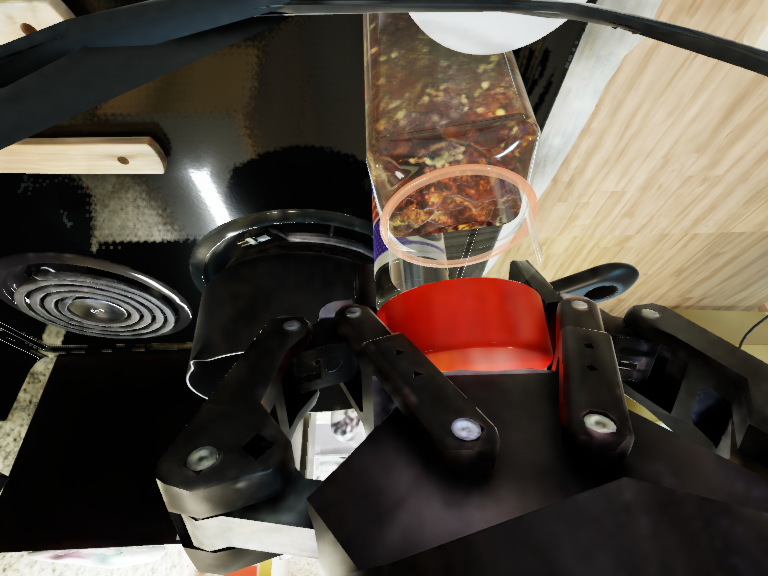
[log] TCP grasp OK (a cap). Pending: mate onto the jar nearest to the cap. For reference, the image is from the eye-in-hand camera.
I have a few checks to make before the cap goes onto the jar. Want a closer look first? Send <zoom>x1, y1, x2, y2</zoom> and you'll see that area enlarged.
<zoom>280, 150, 560, 430</zoom>
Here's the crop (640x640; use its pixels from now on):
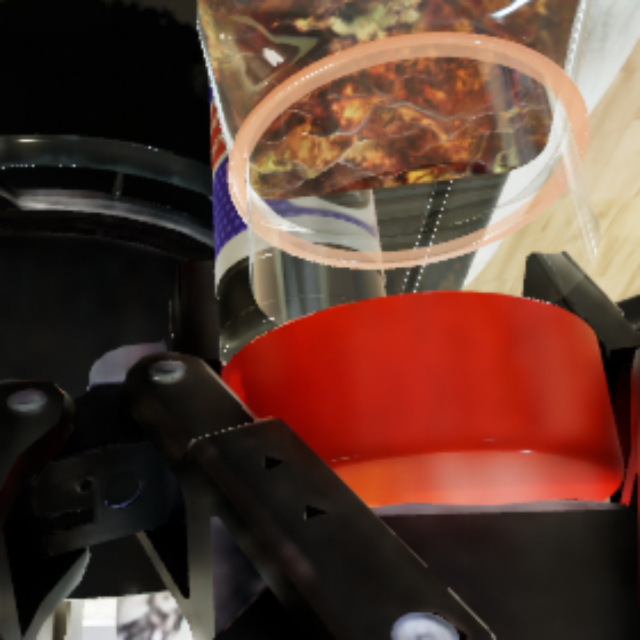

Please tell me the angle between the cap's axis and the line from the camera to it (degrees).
68°

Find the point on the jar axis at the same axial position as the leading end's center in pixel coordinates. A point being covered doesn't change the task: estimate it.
[432, 342]

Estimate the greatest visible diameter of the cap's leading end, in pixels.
381 px

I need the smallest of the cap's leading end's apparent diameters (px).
142 px

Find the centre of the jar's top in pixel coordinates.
[405, 175]

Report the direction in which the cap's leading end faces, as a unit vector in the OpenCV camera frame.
[-0.04, -0.89, 0.44]

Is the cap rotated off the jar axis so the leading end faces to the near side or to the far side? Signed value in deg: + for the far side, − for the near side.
-3

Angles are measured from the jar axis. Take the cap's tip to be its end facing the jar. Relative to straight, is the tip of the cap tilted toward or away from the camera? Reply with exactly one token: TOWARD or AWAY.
TOWARD

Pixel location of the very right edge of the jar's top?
[592, 143]

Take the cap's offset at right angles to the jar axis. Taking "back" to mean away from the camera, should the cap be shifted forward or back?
forward

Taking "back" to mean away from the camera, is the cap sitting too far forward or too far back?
too far back

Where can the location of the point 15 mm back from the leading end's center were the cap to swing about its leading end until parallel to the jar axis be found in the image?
[416, 471]

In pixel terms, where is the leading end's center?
[403, 376]

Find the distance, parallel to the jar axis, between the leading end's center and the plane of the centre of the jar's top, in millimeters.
29.6 mm

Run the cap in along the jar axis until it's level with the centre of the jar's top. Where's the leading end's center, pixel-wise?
[380, 217]

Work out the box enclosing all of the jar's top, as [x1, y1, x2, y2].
[227, 42, 589, 271]

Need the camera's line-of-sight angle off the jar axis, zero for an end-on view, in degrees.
53°
